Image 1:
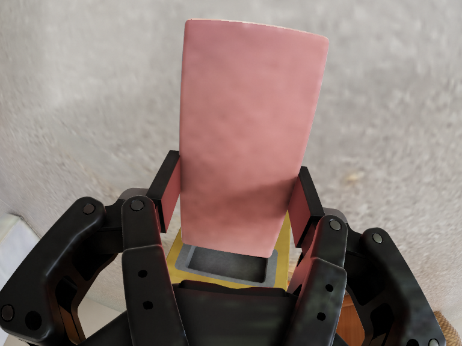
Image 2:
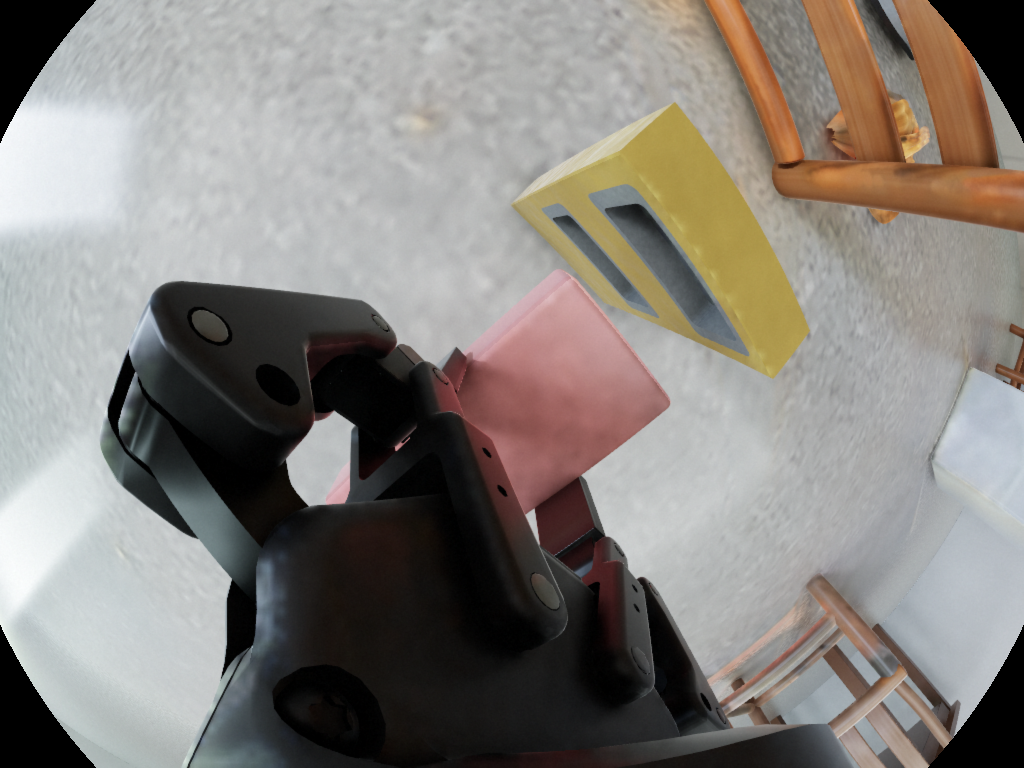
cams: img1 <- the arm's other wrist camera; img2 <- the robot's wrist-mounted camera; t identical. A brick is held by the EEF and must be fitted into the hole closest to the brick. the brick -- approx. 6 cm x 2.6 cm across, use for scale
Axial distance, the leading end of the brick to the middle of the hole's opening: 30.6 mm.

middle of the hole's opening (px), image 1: (227, 260)
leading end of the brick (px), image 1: (227, 239)
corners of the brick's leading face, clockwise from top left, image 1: (191, 219), (270, 232), (269, 259), (181, 244)
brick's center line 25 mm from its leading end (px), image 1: (232, 212)
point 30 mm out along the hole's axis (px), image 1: (228, 238)
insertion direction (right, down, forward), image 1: [-0.03, 0.79, 0.62]
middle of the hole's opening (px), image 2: (673, 273)
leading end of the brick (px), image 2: (619, 333)
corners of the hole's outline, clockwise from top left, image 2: (602, 208), (641, 202), (738, 343), (693, 324)
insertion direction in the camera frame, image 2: [0.69, -0.72, -0.14]
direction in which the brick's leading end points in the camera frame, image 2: [0.74, -0.63, -0.24]
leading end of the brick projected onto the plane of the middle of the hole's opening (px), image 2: (674, 274)
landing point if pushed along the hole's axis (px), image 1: (227, 260)
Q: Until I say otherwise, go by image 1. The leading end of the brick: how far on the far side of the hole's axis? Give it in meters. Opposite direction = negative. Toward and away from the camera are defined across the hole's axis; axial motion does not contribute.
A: -0.0007
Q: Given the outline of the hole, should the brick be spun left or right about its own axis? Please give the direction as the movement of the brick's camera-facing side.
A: left
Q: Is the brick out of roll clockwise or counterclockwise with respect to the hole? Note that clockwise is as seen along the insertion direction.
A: counterclockwise
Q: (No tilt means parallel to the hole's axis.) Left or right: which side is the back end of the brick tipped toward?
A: Right
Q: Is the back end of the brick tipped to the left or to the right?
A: right
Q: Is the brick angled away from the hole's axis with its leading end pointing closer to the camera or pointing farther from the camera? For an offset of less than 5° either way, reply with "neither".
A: closer
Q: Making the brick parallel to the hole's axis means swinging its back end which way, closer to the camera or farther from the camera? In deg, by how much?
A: 7° closer
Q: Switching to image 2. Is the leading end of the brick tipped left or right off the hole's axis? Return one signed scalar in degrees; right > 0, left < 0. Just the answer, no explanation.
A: 6
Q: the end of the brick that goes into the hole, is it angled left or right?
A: right
